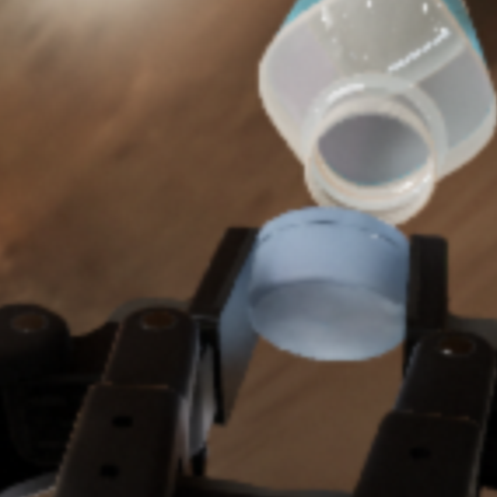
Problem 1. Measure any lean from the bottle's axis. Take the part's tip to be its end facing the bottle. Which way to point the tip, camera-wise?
Away from the camera.
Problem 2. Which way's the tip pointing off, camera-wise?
Toward the camera.
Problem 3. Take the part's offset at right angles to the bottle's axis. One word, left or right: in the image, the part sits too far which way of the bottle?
left
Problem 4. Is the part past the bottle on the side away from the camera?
Yes
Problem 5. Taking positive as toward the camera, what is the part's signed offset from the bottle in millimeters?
-12.7 mm
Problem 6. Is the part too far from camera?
Yes
